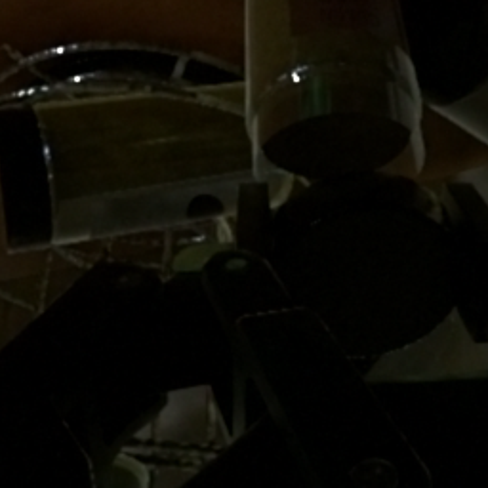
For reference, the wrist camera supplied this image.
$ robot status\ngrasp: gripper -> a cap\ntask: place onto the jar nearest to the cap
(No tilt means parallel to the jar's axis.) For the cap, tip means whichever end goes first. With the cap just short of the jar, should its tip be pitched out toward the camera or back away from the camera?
Out toward the camera

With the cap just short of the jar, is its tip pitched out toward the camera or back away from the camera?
Back away from the camera

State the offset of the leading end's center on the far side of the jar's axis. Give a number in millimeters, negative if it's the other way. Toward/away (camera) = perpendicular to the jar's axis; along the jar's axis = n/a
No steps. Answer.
9

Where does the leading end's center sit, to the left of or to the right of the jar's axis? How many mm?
2 mm right

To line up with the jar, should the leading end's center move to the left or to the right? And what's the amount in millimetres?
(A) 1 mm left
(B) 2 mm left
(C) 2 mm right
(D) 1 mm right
B

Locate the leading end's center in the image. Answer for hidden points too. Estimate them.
[358, 250]

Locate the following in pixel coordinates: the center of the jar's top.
[336, 136]

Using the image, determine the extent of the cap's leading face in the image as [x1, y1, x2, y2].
[262, 169, 452, 319]

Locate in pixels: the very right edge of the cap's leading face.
[453, 236]

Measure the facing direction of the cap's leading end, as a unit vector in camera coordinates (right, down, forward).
[-0.03, -0.44, 0.90]

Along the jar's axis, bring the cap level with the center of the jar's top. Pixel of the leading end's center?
[348, 155]
